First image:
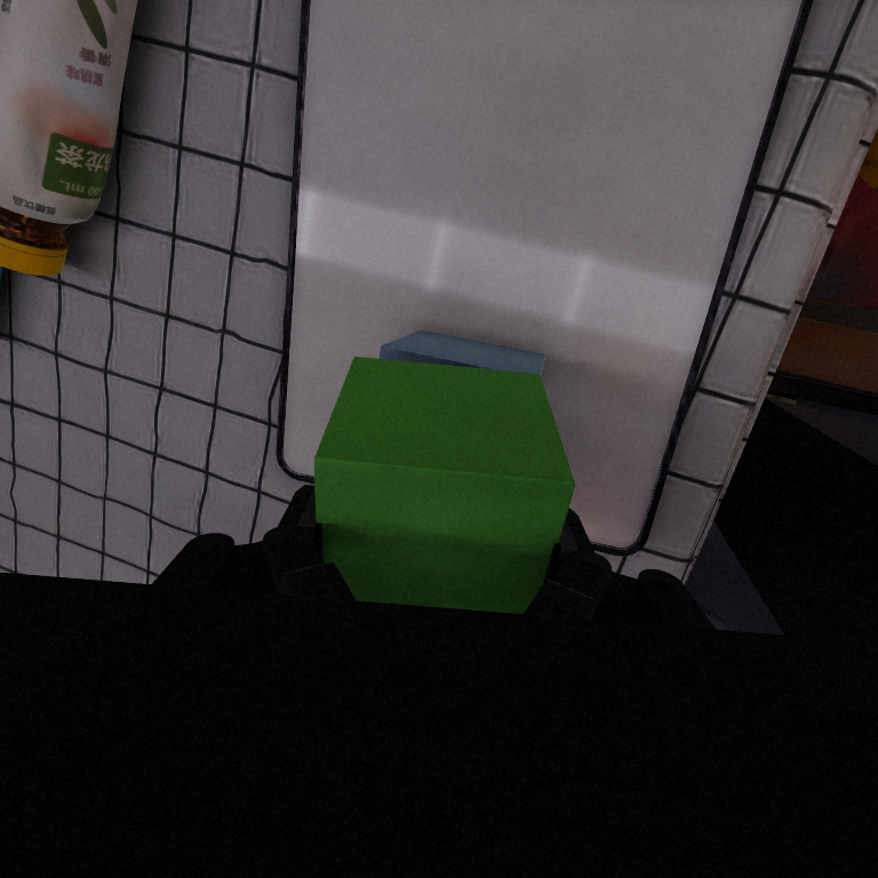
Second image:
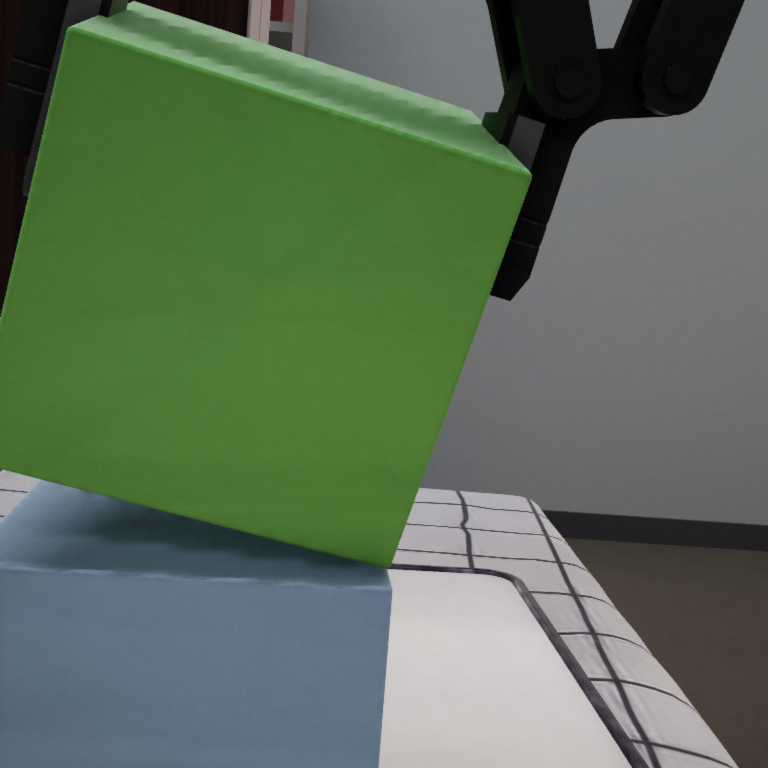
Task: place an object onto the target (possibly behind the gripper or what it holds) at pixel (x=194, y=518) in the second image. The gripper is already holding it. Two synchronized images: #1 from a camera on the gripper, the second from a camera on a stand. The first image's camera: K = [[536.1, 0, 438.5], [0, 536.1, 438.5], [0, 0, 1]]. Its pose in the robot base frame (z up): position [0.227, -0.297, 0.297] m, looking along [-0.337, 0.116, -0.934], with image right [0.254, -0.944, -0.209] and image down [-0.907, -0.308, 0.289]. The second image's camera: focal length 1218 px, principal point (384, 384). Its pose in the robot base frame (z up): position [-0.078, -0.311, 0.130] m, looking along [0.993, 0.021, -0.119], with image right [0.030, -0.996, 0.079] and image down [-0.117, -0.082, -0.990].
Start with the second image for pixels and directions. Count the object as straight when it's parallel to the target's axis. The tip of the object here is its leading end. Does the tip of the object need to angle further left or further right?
Further right
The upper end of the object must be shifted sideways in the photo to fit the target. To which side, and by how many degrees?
Left, 12°
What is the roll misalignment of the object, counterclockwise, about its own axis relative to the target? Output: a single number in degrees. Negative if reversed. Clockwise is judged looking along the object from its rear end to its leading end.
+3
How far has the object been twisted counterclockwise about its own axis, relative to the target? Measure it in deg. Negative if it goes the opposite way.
+3
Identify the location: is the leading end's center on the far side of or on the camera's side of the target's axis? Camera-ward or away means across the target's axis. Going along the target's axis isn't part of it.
far side
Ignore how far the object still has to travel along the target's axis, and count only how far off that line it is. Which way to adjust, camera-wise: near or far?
Near.
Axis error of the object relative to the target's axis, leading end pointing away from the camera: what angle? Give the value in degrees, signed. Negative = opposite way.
+14
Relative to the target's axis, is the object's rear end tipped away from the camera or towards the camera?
towards
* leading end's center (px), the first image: (439, 441)
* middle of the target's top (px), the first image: (445, 439)
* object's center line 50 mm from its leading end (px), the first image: (436, 520)
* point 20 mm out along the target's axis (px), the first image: (435, 453)
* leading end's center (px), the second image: (200, 437)
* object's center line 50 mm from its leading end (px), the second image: (273, 189)
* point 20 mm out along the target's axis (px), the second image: (201, 415)
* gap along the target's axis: 1.5 cm
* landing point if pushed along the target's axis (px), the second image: (196, 514)
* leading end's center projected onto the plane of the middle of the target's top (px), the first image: (446, 431)
